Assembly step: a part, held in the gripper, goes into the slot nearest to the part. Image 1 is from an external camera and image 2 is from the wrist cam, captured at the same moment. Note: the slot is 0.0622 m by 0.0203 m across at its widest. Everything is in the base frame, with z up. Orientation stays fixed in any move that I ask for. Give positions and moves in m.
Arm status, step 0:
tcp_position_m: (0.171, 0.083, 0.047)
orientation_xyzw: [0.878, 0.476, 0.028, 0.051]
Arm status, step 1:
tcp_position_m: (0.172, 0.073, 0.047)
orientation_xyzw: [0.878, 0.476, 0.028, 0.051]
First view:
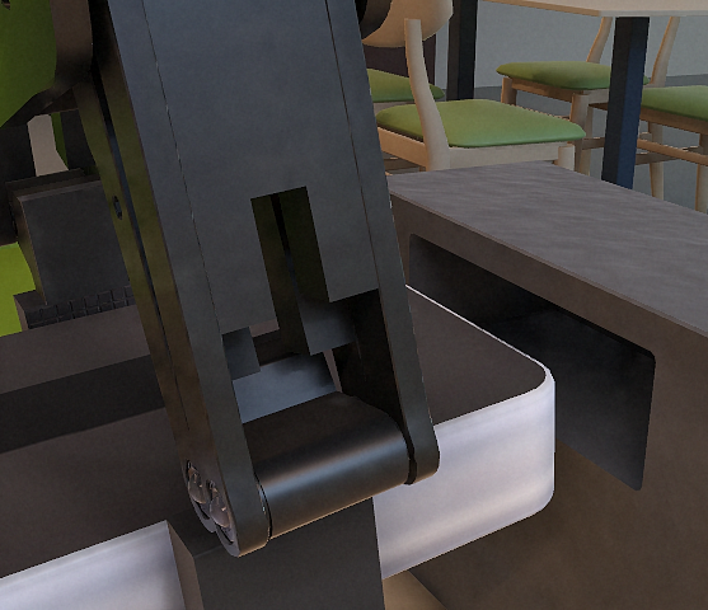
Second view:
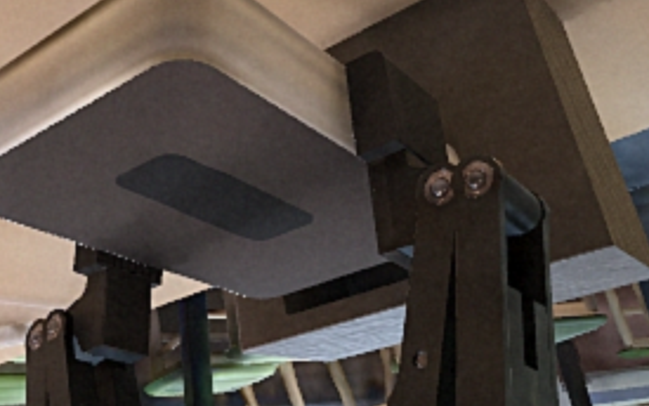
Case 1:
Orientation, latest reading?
[0.878, 0.476, 0.028, 0.051]

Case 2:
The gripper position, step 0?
(0.171, 0.083, 0.047)
